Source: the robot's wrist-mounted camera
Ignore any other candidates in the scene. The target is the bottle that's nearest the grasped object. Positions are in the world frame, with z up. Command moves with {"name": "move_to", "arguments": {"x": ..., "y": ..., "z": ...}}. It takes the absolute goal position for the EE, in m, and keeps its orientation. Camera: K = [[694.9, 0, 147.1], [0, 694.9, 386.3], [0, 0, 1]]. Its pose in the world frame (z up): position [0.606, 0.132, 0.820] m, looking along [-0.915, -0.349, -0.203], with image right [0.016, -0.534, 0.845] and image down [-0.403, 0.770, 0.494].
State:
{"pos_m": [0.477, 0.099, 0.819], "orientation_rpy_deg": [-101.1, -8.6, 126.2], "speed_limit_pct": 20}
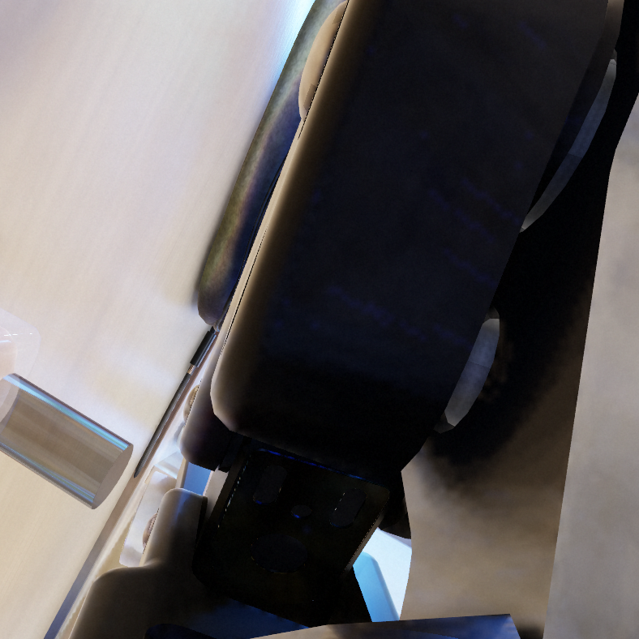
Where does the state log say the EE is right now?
[0.477, 0.099, 0.819]
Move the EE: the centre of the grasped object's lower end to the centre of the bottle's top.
{"name": "move_to", "arguments": {"x": 0.482, "y": 0.097, "z": 0.812}}
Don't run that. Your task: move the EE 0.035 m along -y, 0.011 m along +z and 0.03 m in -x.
{"name": "move_to", "arguments": {"x": 0.447, "y": 0.064, "z": 0.830}}
